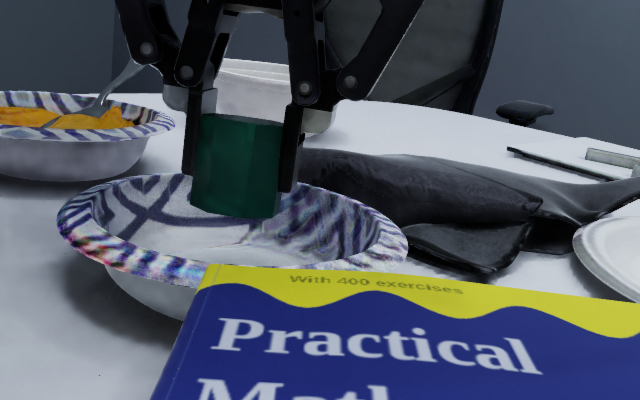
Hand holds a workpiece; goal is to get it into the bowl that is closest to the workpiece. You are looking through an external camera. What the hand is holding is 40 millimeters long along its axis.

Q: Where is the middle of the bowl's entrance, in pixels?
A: (240, 211)

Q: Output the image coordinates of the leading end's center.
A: (234, 208)

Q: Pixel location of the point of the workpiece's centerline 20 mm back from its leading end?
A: (240, 164)

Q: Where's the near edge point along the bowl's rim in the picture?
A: (235, 267)

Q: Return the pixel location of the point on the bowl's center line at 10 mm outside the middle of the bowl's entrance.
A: (242, 190)

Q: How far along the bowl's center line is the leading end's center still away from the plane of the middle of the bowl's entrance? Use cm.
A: 0.30 cm

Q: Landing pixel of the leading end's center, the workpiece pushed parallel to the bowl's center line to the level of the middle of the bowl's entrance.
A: (234, 215)

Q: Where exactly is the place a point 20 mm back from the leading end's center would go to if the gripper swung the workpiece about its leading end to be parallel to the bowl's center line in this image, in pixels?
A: (239, 165)

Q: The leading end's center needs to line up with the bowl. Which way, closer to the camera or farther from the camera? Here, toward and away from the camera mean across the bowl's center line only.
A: farther

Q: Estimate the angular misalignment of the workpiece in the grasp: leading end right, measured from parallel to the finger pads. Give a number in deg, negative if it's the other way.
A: 1

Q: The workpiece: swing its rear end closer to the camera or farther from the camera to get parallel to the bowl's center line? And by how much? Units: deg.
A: 7° closer

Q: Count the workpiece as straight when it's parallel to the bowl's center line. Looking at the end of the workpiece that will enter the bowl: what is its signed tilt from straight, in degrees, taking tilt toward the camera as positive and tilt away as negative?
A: 7°

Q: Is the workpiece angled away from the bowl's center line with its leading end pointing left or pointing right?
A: left

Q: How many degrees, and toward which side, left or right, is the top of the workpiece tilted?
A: 2 degrees, right
